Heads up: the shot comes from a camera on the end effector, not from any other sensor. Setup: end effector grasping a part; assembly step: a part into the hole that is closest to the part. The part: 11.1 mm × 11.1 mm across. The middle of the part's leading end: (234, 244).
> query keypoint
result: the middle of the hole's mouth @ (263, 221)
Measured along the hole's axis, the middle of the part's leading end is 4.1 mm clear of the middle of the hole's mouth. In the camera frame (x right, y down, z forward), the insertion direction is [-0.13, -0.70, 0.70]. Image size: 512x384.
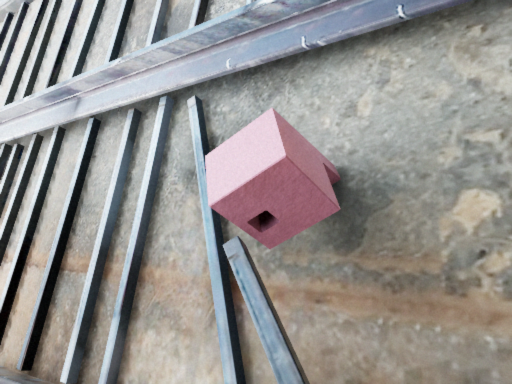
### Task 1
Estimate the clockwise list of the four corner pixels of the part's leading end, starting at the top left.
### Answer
(221, 244), (237, 234), (245, 244), (230, 254)

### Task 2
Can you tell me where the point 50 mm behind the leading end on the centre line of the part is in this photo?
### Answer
(262, 310)

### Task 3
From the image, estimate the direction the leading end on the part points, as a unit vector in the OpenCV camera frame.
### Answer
[-0.33, -0.57, 0.75]

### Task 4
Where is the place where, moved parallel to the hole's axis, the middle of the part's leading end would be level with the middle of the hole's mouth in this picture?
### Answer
(233, 239)

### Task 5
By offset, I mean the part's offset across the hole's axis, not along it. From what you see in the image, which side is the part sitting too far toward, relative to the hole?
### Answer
The left

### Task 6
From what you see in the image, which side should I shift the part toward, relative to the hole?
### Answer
The right

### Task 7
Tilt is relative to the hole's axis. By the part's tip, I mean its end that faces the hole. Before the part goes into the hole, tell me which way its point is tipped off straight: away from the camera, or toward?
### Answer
Away

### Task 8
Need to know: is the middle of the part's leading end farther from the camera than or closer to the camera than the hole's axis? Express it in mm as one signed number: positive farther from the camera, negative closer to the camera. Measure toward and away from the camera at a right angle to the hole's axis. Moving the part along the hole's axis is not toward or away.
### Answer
11.8

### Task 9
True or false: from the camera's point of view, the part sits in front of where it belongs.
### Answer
False

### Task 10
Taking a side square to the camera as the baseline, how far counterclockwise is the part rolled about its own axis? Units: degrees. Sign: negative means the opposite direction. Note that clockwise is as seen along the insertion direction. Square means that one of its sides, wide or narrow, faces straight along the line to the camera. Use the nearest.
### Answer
12

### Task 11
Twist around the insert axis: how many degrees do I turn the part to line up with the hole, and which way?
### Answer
13°, counterclockwise

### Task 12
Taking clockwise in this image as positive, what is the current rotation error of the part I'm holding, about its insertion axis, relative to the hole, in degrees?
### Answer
+13°

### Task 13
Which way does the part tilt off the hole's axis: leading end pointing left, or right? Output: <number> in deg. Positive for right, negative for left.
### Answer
-12
